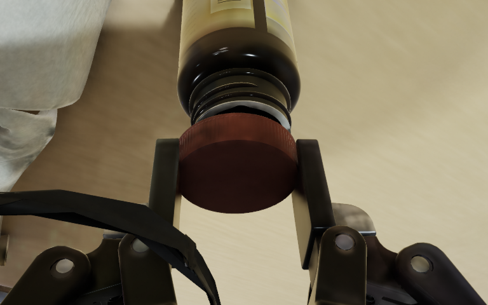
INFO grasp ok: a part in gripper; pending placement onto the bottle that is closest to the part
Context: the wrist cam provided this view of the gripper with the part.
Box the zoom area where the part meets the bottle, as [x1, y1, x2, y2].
[140, 40, 330, 230]
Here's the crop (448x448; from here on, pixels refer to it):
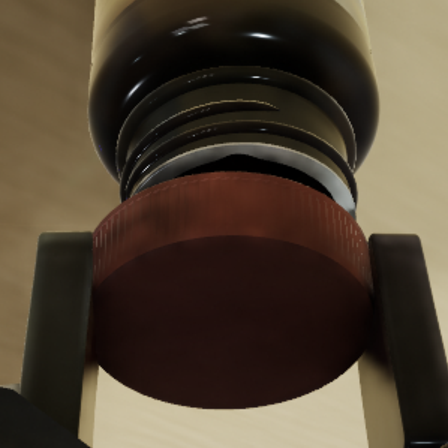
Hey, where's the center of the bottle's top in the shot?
(240, 229)
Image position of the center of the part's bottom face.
(227, 271)
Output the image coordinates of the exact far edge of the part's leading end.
(231, 353)
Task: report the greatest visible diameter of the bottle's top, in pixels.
232 px
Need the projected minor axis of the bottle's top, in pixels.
153 px
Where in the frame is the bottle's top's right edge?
(357, 224)
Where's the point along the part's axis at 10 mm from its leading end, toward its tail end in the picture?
(229, 327)
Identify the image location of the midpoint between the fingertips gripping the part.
(226, 276)
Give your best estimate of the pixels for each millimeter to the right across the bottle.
6.7
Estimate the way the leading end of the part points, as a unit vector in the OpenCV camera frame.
[-0.03, -0.77, 0.64]
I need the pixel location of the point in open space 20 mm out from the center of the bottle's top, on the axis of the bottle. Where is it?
(245, 337)
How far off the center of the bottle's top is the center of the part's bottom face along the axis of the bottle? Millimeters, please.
9.2 mm
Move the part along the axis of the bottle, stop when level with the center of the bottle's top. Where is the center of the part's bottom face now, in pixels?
(225, 223)
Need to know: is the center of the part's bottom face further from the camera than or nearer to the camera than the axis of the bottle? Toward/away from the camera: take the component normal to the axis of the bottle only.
nearer
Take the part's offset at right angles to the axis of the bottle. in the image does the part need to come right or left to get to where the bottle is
right
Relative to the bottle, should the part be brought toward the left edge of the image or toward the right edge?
It should be brought toward the right edge.
